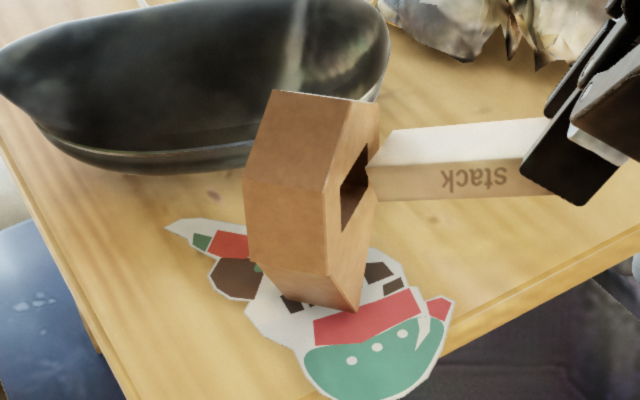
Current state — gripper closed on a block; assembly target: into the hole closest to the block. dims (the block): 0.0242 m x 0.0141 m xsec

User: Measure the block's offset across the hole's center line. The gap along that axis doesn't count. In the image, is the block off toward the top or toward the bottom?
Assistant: Top

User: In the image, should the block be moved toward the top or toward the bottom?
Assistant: Bottom

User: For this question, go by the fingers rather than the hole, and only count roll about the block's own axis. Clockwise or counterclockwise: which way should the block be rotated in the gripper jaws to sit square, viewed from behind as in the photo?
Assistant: Counterclockwise

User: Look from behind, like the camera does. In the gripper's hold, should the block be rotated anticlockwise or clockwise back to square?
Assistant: It should be rotated anticlockwise by 6 degrees.

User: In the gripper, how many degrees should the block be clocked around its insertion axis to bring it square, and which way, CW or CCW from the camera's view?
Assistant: 6° CCW

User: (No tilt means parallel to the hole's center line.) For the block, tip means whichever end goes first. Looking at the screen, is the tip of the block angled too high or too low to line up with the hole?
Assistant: Too low

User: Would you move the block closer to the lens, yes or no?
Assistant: Yes

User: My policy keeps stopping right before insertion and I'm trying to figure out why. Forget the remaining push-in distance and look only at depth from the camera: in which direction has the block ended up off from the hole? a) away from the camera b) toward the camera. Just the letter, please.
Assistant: a

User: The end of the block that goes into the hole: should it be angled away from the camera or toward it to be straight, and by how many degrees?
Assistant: Toward the camera, 17°

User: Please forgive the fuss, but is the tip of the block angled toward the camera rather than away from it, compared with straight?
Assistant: No
